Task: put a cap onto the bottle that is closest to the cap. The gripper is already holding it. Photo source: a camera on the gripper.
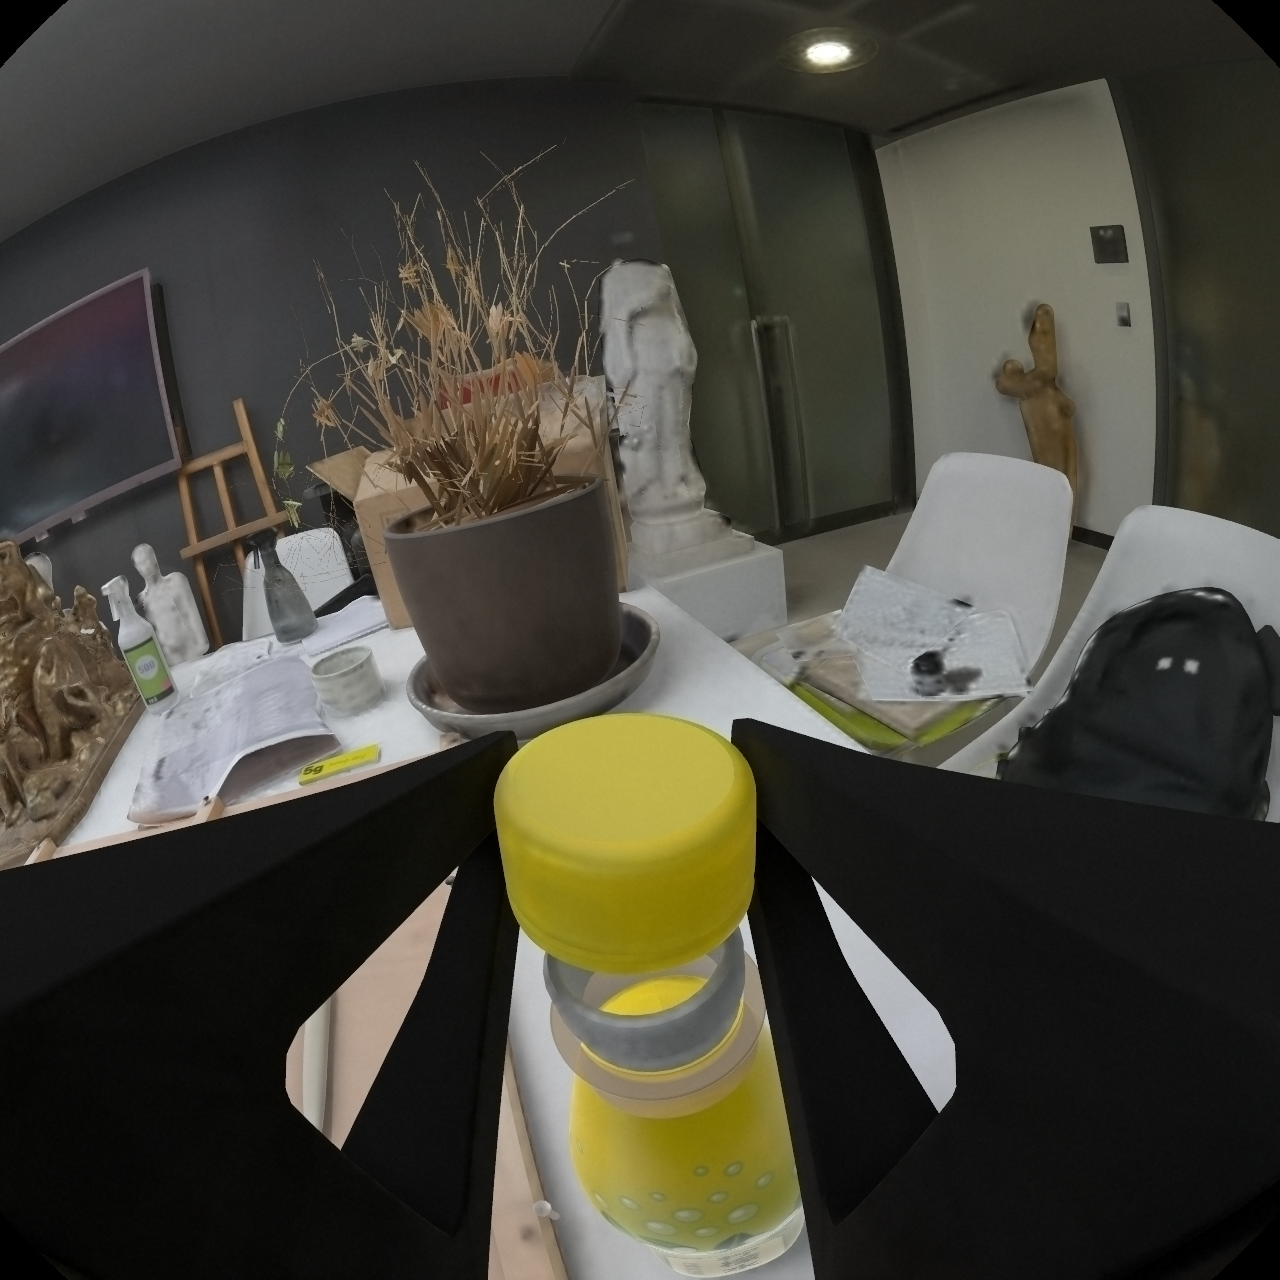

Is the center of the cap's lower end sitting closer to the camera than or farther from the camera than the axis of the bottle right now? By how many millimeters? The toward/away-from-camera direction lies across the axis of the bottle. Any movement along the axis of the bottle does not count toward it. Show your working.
Leading end at [631, 882], bottle at [639, 945]
Gap along the axis ≈ 7.3 mm
Pushed straight on, it lands at [639, 916]
Its miss has a component of 28.0 px farther from the camera
Scale that way ≈ 5.69 px/mm
Offset = 28.0 / 5.69 = 4.9 mm
=> Farther, 4.9 mm
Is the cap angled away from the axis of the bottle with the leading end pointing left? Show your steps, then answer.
Leading end at [631, 882]
10 mm back along its center line: [626, 823]
If it were straight, that would be at [616, 826]
The difference has a component of 10.3 px right
At about 8.45 px/mm, that's 10.3 / 8.45 = 1.2 mm
Its upper end leans asin(1.2 / 10) = 7° that way, so its leading end points left
=> Yes
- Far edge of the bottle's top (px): [621, 878]
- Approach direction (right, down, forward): [0.16, 0.90, 0.41]
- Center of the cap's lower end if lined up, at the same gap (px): [630, 912]
